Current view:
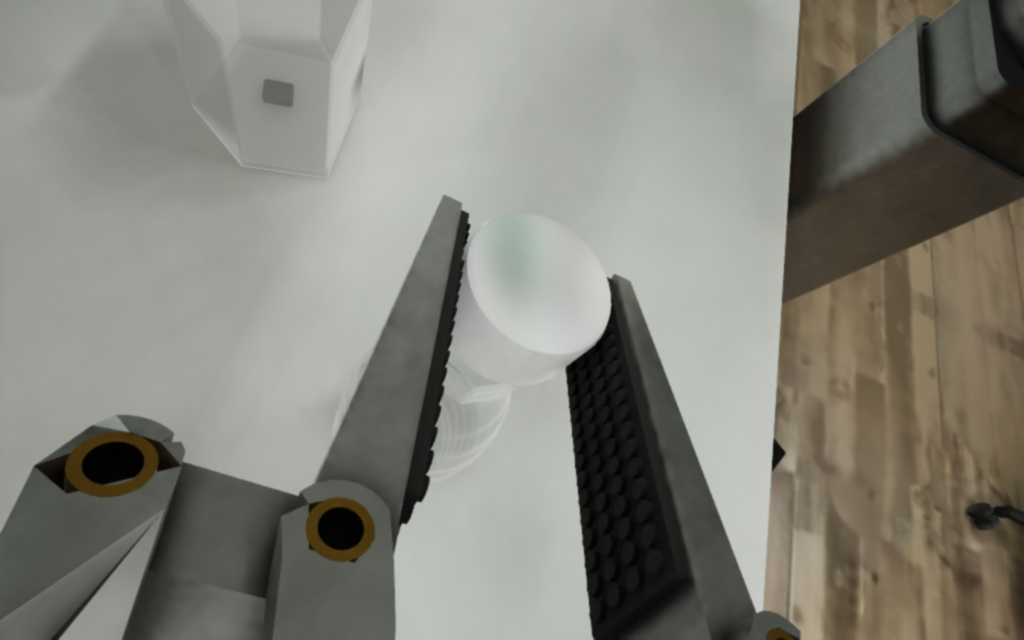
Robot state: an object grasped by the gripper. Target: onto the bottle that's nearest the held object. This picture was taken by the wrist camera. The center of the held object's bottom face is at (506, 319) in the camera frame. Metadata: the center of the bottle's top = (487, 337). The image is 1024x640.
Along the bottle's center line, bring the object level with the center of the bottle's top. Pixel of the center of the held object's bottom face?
(491, 333)

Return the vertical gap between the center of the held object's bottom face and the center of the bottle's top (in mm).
11.0

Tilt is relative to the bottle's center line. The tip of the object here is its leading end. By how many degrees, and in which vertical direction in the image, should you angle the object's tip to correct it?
8° up

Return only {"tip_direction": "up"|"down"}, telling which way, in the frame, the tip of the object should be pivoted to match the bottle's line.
{"tip_direction": "up"}

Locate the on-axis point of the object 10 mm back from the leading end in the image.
(524, 299)

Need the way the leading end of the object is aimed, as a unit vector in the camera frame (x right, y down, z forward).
[-0.41, 0.42, 0.81]

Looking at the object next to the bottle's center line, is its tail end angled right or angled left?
Right

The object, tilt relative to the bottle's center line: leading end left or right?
Left

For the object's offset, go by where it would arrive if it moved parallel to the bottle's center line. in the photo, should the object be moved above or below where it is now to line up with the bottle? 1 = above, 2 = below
2

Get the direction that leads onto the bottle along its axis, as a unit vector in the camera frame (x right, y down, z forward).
[-0.33, 0.31, 0.89]

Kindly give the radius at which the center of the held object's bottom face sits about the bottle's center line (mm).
1.7

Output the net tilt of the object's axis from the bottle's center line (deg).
9
